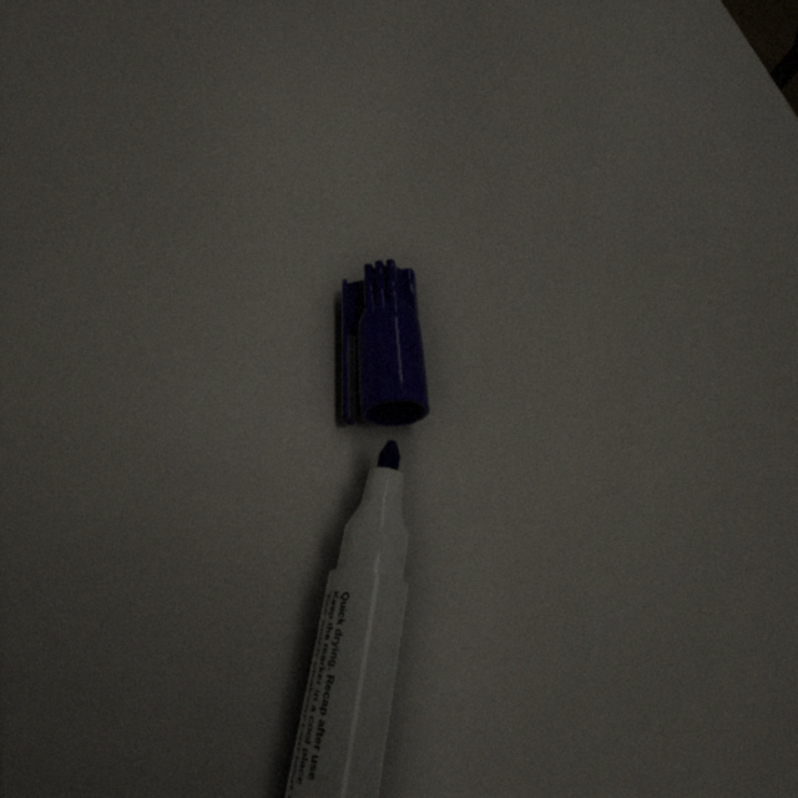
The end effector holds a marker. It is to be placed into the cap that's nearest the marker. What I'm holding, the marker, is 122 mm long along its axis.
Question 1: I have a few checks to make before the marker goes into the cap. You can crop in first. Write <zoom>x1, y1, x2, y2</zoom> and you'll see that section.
<zoom>210, 270, 500, 560</zoom>
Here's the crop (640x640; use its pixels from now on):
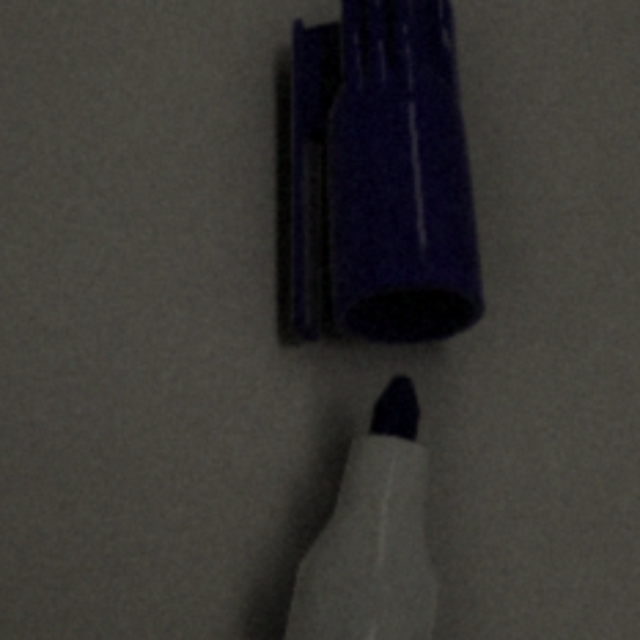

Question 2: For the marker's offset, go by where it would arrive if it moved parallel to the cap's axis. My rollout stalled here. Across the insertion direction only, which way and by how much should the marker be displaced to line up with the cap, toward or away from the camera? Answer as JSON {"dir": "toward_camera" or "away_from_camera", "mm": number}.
{"dir": "away_from_camera", "mm": 5.7}

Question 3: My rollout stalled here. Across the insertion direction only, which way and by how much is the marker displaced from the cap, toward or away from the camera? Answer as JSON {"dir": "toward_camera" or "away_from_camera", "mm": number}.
{"dir": "toward_camera", "mm": 5.7}

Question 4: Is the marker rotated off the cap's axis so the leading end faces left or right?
right

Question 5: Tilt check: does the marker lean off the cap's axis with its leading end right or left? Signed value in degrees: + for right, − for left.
12
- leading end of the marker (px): (403, 375)
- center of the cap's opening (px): (409, 316)
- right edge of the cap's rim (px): (474, 311)
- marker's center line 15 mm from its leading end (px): (377, 527)
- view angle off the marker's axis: 68 deg
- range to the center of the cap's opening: 13.1 cm
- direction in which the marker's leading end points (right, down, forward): [0.15, -0.88, 0.45]

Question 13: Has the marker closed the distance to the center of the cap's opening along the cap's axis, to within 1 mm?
no
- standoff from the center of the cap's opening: 8.6 mm
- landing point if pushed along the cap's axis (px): (397, 293)
